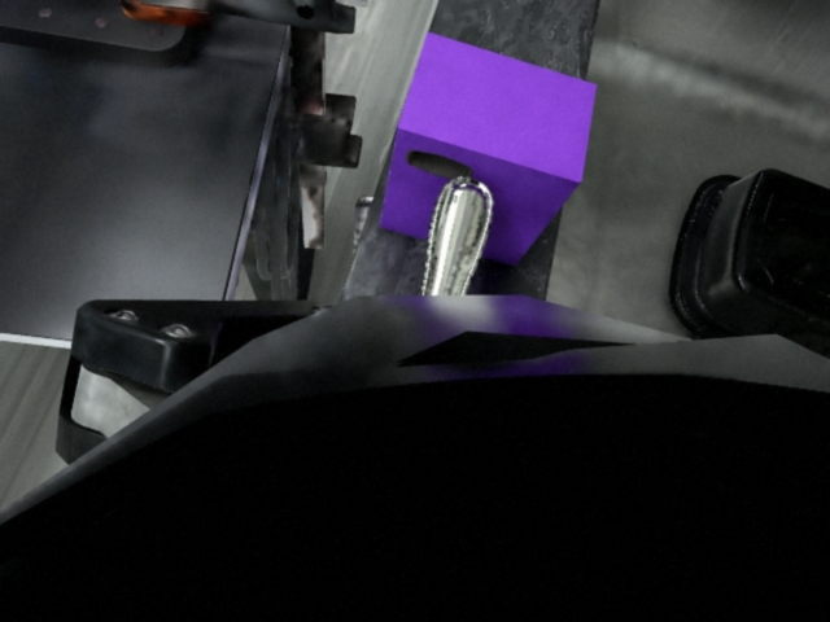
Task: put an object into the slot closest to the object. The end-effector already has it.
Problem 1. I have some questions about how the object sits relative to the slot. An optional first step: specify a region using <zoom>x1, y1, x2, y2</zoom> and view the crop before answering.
<zoom>350, 80, 600, 330</zoom>
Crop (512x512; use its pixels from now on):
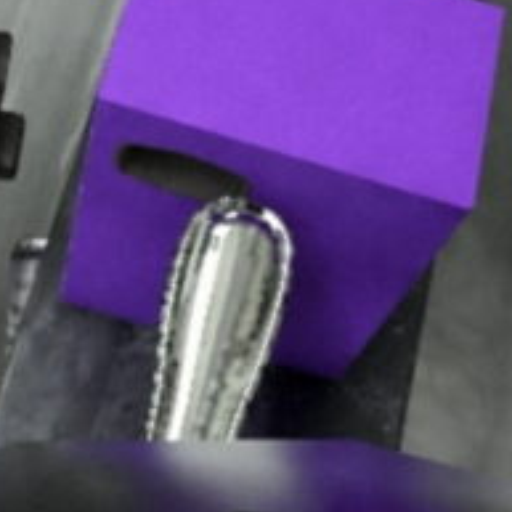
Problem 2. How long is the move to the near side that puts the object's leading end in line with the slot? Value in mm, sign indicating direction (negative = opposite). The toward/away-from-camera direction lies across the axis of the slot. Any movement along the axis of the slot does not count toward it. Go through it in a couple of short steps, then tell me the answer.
Leading end at (247, 204), slot at (182, 175)
Gap along the axis ≈ 1.7 mm
Pushed straight in, it lands at (249, 196)
Its miss has a component of 4.3 px to the far side
Scale that way ≈ 3.53 px/mm
Offset = 4.3 / 3.53 = 1.2 mm
So: 1.2
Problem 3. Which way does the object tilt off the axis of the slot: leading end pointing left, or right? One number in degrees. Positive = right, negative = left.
0
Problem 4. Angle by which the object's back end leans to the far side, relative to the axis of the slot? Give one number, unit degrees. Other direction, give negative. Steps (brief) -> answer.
If it were straight, the object would be seen about 55° from end-on
It's seen about 62° from end-on
Its back end leans 62 - 55 = 7° to the far side, so its leading end points to the near side
So: 7
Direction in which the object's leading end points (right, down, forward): [0.25, -0.94, 0.23]
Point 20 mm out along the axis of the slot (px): (155, 274)
